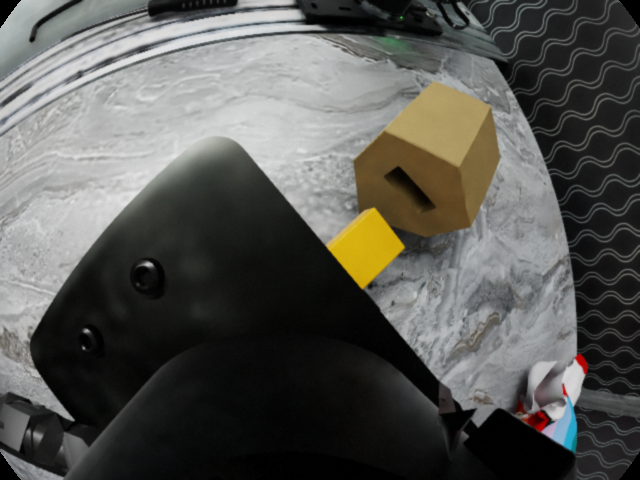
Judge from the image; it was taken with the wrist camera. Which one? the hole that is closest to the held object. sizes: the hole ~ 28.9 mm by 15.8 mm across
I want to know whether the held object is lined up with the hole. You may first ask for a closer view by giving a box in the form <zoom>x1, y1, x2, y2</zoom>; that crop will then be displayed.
<zoom>310, 100, 480, 270</zoom>
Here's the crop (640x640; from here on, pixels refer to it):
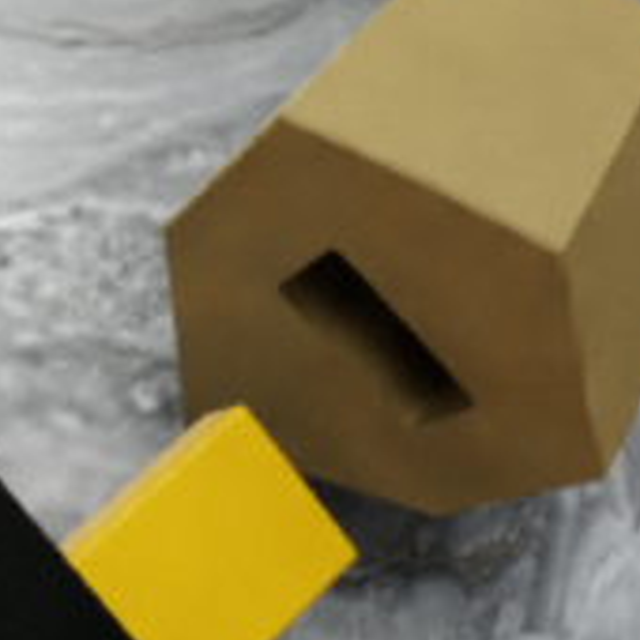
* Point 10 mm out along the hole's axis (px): [340, 393]
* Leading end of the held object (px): [283, 482]
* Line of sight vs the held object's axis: 70 deg
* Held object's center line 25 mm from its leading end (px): [158, 599]
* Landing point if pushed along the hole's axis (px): [342, 401]
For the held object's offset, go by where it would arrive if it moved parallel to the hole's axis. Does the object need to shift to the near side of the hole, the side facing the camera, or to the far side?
near
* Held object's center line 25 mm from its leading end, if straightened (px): [182, 614]
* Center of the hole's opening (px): [375, 344]
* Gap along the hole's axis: 17.1 mm
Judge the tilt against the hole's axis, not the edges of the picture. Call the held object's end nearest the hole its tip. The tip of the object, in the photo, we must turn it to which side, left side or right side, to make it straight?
left
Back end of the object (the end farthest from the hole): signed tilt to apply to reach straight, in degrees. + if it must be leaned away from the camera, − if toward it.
-7°
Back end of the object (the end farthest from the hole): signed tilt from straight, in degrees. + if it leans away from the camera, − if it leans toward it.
7°
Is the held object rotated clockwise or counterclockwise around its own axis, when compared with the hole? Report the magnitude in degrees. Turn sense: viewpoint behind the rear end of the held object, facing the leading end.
Clockwise, 1 deg
